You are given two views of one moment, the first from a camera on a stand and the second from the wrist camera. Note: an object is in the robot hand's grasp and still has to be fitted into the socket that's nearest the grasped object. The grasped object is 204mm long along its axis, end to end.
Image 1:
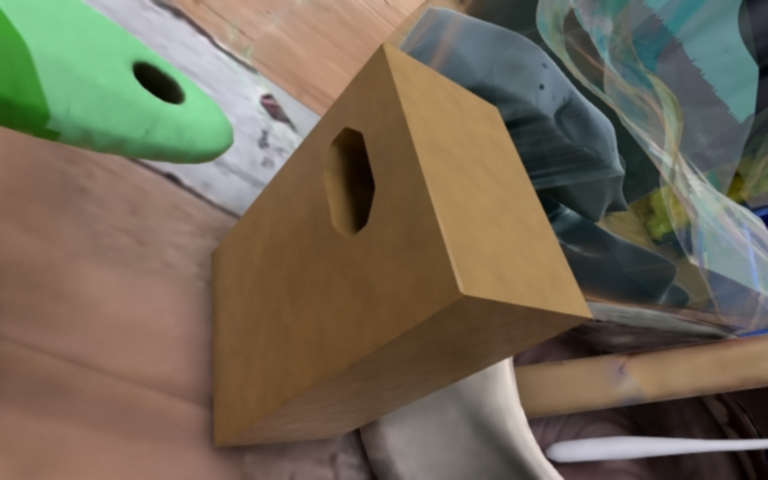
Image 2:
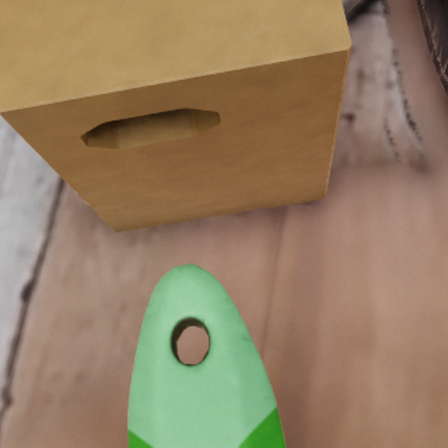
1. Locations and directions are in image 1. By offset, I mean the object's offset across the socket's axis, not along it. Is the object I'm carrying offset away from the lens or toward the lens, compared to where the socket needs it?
It's offset toward the lens.

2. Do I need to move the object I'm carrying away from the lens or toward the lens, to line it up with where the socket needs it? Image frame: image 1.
I need to move it away from the lens.

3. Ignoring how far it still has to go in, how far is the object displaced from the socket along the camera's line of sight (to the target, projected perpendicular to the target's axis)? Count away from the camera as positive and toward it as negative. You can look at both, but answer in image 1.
-4.5 mm

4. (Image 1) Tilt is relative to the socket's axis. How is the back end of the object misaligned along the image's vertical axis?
Tilted up

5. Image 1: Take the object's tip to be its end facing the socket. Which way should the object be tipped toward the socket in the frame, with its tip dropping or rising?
rising

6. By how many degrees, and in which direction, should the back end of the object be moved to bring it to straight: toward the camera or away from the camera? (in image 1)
6°, away from the camera
